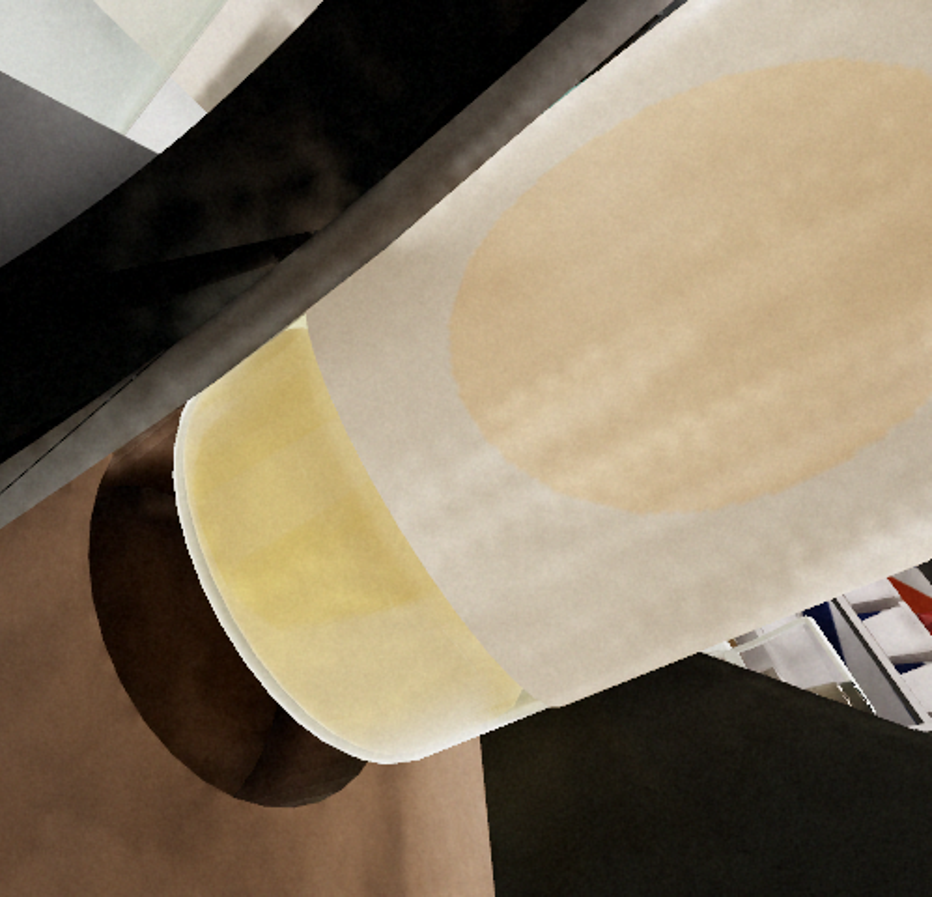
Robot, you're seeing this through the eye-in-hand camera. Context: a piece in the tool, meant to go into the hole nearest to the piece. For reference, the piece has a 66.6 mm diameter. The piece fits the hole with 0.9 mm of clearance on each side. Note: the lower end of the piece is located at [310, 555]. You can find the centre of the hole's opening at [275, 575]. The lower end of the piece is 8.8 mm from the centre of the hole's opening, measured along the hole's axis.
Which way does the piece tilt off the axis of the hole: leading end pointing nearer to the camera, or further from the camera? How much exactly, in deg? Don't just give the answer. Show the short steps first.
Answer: If it were straight, the piece would be seen about 54° from end-on
It's seen about 64° from end-on
Its back end leans 64 - 54 = 10° further from the camera, so its leading end points nearer to the camera
Answer: Nearer, 10 degrees

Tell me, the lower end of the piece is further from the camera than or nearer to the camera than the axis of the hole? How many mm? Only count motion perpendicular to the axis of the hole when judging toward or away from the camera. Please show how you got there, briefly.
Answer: Leading end at [310, 555], hole at [275, 575]
Gap along the axis ≈ 8.8 mm
Pushed straight in, it lands at [273, 574]
Its miss has a component of 1.8 px nearer to the camera
Scale that way ≈ 3.74 px/mm
Offset = 1.8 / 3.74 = 0.5 mm
Answer: Nearer, 0.5 mm

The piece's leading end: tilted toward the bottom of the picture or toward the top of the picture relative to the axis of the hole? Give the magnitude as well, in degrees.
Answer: Down, 3 degrees
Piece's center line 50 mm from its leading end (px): [592, 390]
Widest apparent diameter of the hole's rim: 418 px
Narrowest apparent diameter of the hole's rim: 282 px
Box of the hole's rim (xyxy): [90, 406, 394, 808]
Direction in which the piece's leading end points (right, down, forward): [-0.80, 0.52, 0.31]
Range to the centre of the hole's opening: 9.8 cm
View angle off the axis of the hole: 50 degrees
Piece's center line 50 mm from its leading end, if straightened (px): [603, 404]
